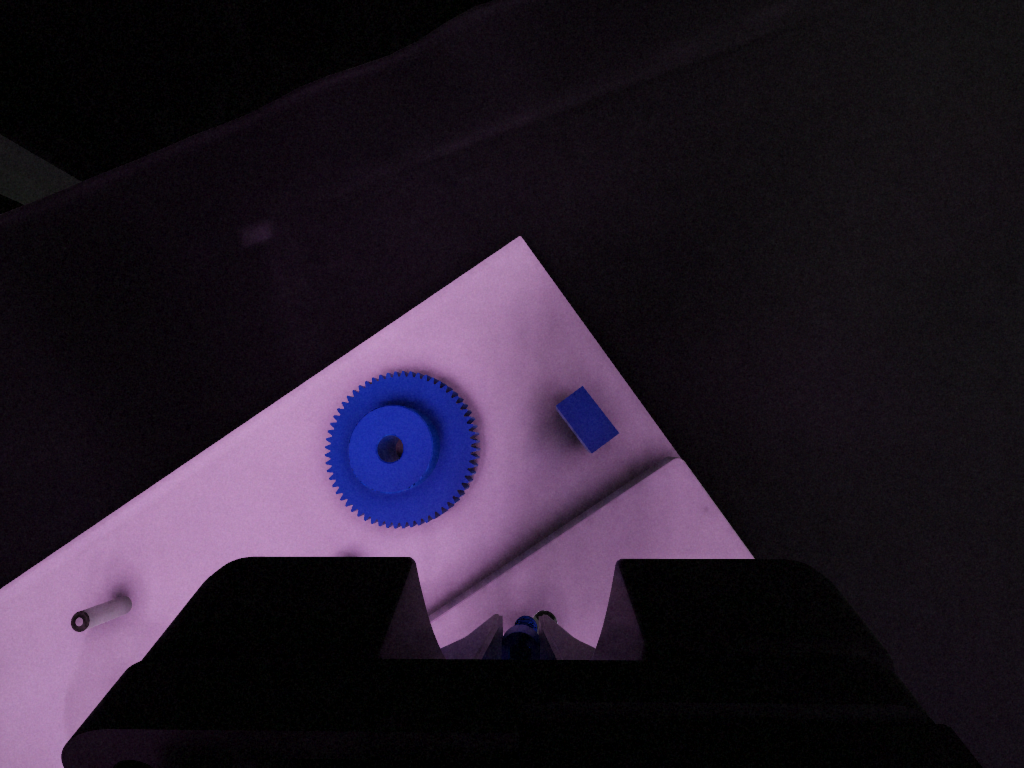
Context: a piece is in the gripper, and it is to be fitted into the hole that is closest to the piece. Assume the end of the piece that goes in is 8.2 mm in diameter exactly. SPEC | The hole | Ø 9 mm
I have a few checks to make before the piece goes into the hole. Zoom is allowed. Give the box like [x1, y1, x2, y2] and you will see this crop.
[470, 550, 590, 670]
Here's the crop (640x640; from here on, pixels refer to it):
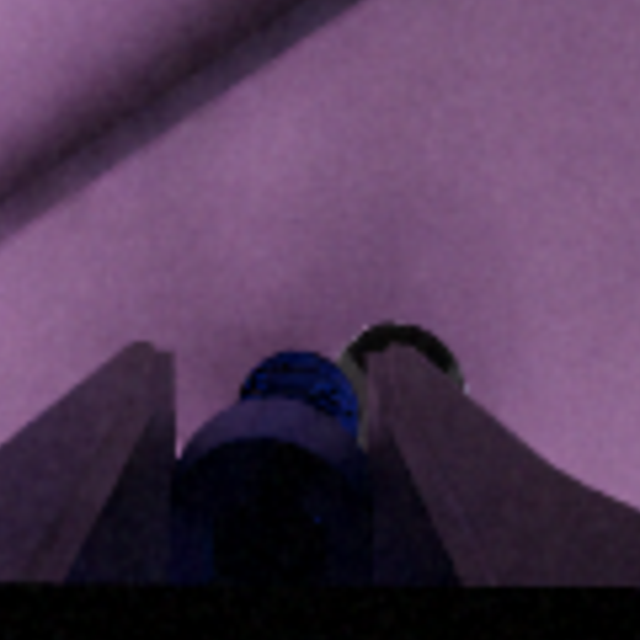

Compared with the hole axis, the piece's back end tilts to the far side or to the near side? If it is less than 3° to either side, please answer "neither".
Near side

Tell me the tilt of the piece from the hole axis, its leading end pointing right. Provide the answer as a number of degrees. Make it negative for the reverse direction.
1.0

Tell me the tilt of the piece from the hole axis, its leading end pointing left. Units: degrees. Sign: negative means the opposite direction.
-1.0

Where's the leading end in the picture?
[298, 415]

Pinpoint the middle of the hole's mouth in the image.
[397, 395]

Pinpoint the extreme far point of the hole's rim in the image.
[389, 465]

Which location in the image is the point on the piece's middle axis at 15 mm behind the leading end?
[279, 489]

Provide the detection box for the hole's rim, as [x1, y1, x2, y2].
[331, 325, 464, 465]

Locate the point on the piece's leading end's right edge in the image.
[360, 427]

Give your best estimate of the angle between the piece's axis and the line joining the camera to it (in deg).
15.7

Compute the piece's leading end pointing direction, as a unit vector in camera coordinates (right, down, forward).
[0.10, 0.22, 0.97]

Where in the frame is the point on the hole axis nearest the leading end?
[394, 436]

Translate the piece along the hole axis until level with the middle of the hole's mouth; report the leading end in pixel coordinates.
[305, 376]

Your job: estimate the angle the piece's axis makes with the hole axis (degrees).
5.5
